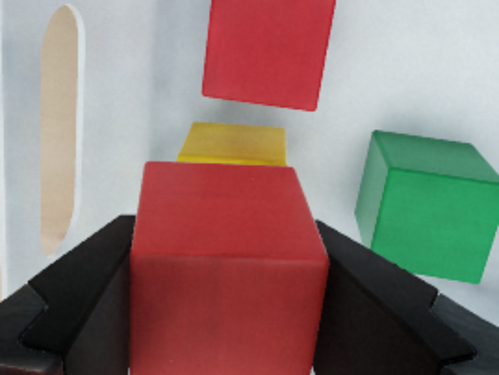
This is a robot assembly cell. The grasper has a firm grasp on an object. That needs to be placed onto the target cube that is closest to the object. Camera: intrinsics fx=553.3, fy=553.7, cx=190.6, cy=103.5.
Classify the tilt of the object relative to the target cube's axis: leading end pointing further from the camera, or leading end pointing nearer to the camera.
nearer
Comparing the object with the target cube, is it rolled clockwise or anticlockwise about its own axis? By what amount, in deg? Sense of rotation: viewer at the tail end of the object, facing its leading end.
2° clockwise
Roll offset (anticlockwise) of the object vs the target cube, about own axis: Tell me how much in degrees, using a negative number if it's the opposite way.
-2
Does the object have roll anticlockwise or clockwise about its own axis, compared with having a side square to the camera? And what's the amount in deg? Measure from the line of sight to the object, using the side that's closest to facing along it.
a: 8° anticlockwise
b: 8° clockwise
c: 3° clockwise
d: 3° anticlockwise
b
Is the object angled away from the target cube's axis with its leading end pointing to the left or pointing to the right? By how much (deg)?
10° left
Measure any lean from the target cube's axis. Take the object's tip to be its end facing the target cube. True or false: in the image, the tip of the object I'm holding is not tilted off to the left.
False
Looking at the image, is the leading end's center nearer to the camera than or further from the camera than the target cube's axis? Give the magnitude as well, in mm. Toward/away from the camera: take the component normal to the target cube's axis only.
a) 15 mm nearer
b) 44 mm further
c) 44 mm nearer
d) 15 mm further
a
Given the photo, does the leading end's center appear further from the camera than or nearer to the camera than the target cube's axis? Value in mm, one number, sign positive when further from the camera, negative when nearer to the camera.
-15
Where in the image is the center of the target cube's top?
[228, 208]
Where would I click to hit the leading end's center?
[215, 225]
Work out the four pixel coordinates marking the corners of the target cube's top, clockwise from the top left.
[175, 154], [287, 163], [280, 261], [174, 250]
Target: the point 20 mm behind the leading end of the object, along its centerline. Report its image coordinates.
[220, 291]
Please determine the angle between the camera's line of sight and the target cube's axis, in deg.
29
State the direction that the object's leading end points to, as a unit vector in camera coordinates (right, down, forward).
[-0.01, -0.37, 0.93]
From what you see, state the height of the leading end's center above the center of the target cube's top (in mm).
36
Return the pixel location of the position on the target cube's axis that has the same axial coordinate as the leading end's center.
[214, 289]
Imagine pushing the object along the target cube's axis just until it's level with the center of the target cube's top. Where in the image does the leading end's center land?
[230, 157]
